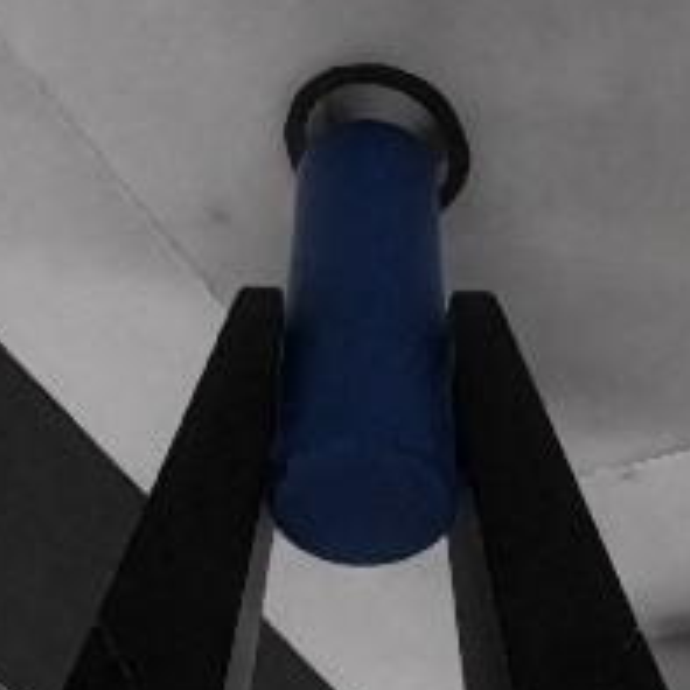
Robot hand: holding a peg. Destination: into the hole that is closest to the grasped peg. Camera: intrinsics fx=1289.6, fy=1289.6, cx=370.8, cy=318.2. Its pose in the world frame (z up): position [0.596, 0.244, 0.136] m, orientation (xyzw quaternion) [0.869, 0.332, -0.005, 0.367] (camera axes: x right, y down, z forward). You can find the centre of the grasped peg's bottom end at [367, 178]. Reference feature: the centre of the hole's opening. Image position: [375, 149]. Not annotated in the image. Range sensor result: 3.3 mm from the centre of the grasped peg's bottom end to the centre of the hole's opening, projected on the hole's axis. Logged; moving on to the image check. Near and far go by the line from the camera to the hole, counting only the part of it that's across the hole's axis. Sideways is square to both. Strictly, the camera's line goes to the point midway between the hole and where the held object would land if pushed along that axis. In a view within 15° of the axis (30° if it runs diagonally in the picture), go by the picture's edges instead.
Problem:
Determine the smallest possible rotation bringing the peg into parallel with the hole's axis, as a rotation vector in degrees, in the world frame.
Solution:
[9, -11, 0]

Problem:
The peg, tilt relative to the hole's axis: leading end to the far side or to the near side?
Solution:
Far side

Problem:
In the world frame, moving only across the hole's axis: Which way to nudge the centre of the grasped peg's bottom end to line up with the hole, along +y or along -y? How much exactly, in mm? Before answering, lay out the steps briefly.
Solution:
Move right ≈ -0.5 mm, along [0.96, 0.27, 0.00]
Move to the far side ≈ -1.7 mm, along [0.27, -0.96, 0.00]
y: -0.5 × 0.27 + -1.7 × -0.96 = 1.5 mm
Answer: 1.5 mm +y

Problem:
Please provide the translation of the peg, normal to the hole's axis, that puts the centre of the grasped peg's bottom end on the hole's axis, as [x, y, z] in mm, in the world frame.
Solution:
[-0.9, 1.5, 0.0]

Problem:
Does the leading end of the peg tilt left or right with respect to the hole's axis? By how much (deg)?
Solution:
13° left

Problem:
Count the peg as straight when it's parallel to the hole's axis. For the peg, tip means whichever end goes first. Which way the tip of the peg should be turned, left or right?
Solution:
It should be turned to the right.

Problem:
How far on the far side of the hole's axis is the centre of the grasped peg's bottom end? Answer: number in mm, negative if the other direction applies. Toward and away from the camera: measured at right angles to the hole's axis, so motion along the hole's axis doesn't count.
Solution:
+1.7

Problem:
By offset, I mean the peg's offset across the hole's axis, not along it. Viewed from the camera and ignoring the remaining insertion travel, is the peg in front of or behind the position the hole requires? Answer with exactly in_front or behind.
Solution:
behind
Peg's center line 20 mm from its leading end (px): [366, 288]
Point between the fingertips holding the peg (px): [352, 309]
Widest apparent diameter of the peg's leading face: 141 px
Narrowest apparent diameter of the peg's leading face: 118 px
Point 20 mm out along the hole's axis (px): [327, 254]
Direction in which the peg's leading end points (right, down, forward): [0.00, -0.64, 0.77]
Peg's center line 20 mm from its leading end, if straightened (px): [317, 286]
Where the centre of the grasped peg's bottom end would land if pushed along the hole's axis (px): [374, 162]
